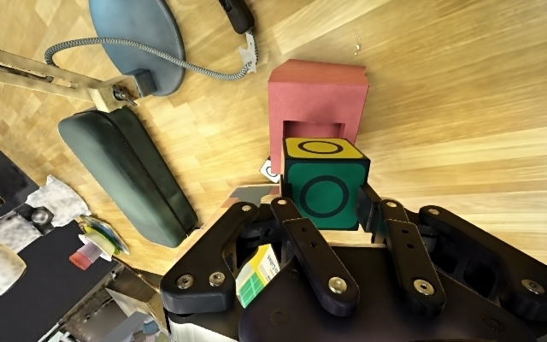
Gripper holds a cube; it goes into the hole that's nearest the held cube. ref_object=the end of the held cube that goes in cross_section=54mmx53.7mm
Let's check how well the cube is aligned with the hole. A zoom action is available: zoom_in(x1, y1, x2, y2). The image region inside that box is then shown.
zoom_in(220, 80, 400, 260)
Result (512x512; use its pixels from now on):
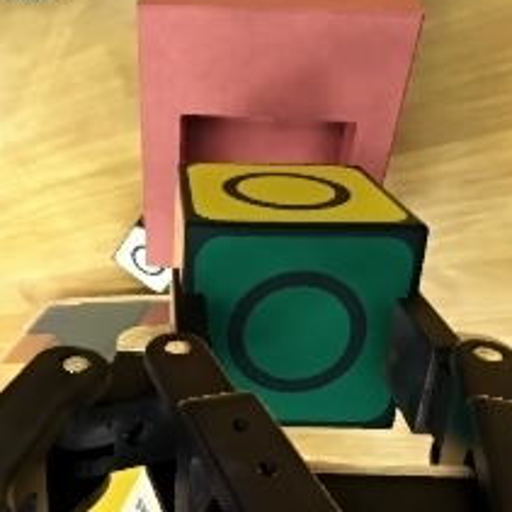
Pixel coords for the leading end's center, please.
(262, 248)
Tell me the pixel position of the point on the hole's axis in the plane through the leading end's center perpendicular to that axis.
(259, 245)
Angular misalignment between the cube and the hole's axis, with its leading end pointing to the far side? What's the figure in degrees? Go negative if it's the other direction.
18
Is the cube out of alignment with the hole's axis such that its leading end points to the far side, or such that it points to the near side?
far side
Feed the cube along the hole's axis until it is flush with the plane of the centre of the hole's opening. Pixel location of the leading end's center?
(262, 193)
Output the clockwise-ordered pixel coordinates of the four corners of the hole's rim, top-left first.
(179, 113), (358, 122), (331, 258), (178, 247)
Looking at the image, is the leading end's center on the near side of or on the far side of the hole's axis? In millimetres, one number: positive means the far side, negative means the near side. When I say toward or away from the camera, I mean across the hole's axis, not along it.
1
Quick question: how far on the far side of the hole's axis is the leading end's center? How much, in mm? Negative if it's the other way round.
1
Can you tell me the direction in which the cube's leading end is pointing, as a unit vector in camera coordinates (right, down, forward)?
[0.01, -0.37, 0.93]
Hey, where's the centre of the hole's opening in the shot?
(260, 190)
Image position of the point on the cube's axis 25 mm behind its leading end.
(275, 281)
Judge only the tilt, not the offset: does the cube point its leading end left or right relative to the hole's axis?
left
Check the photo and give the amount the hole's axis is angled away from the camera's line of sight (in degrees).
35
